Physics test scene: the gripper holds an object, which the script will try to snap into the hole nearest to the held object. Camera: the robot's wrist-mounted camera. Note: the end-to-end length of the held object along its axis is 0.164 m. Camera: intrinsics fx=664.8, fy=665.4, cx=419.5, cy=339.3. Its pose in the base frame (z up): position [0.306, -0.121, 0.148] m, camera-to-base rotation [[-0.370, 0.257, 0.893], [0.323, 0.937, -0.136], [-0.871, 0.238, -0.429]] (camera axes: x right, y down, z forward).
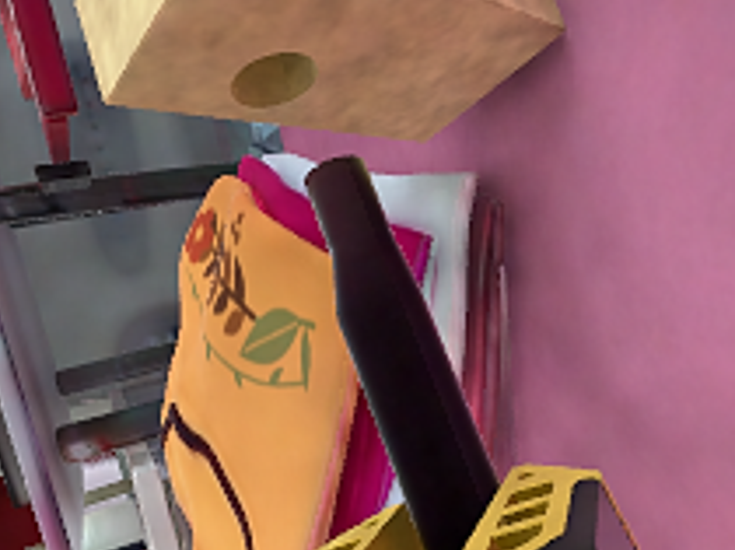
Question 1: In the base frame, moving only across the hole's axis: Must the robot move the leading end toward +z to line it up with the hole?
yes
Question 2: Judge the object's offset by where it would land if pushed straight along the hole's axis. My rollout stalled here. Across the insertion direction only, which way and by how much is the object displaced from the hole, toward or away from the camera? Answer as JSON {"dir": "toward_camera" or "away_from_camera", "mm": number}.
{"dir": "away_from_camera", "mm": 7}
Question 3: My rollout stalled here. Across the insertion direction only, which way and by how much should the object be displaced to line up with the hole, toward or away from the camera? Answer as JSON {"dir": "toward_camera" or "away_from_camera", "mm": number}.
{"dir": "toward_camera", "mm": 7}
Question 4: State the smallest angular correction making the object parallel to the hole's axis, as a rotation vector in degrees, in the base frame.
[1, 0, 0]
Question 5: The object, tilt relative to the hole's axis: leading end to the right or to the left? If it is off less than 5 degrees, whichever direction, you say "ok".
ok
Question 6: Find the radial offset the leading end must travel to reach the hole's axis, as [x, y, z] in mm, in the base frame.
[-3.7, 0.0, 9.5]
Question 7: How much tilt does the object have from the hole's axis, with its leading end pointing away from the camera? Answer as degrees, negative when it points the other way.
0
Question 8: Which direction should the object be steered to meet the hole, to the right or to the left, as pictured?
It should be steered to the left.
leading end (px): (333, 169)
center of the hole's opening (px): (274, 81)
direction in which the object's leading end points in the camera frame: [-0.34, -0.93, 0.13]
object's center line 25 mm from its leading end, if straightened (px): (362, 254)
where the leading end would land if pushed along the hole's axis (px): (305, 87)
